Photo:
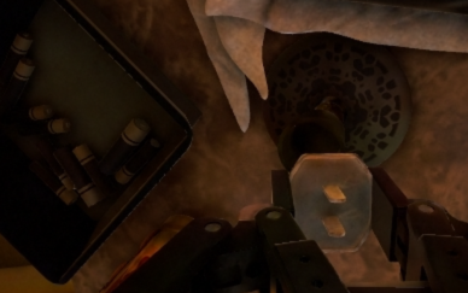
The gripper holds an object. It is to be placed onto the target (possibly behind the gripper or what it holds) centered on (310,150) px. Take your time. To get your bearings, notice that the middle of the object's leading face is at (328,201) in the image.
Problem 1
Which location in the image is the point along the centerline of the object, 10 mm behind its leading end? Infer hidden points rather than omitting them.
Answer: (333,209)
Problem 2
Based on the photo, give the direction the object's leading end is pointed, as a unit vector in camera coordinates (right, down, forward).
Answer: [-0.05, -0.11, 0.99]
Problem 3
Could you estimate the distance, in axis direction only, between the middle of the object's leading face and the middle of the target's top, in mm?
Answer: 15.8
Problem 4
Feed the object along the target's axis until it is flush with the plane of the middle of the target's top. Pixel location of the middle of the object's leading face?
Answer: (333,185)
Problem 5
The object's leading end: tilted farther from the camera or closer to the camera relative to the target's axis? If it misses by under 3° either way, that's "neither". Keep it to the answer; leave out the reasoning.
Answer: Farther
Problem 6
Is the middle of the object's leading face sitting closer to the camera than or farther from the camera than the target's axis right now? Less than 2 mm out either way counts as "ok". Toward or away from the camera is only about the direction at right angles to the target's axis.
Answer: Farther
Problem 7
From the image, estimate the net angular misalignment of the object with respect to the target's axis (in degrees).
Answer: 19
